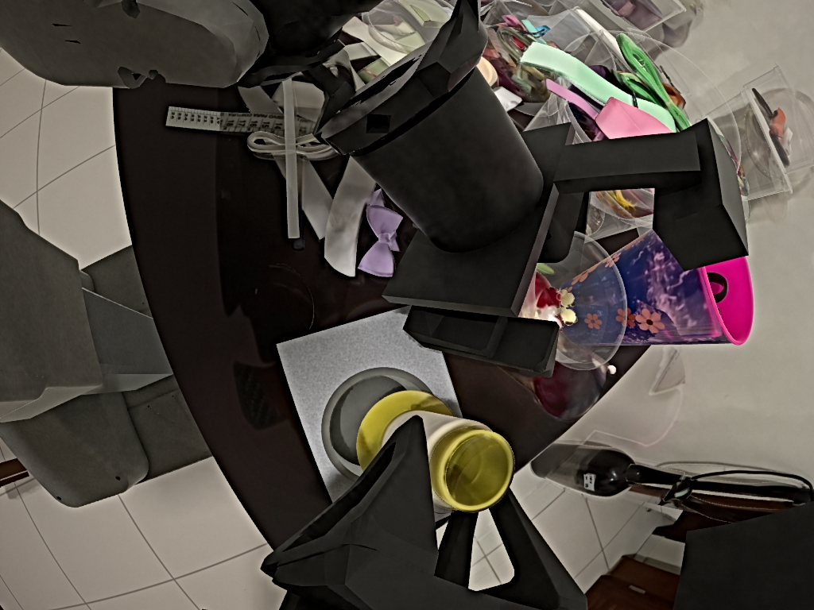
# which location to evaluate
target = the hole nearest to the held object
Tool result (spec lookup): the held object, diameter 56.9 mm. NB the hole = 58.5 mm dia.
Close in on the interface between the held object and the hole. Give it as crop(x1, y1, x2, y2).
crop(310, 320, 530, 540)
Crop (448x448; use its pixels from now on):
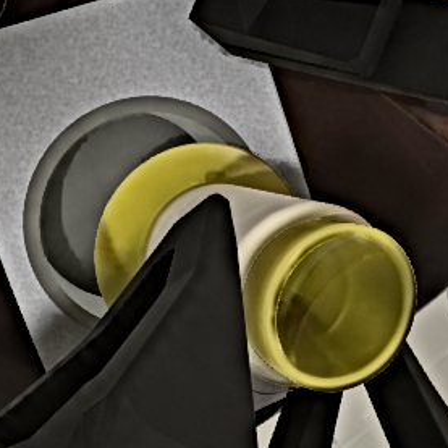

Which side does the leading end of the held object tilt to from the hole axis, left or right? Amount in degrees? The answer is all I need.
2° left

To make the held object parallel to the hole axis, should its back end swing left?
yes

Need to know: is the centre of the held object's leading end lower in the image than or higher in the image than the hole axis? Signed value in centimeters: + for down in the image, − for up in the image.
+0.69

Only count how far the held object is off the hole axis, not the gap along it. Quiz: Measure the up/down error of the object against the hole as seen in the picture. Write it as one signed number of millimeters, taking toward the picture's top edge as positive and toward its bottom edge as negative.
-6.9 mm

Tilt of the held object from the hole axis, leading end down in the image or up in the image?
down

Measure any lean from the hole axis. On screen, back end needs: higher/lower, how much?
Lower, 3°
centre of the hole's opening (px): [151, 222]
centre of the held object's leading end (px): [204, 252]
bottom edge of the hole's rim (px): [152, 327]
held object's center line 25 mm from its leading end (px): [243, 267]
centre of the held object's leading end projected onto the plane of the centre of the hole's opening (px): [192, 245]
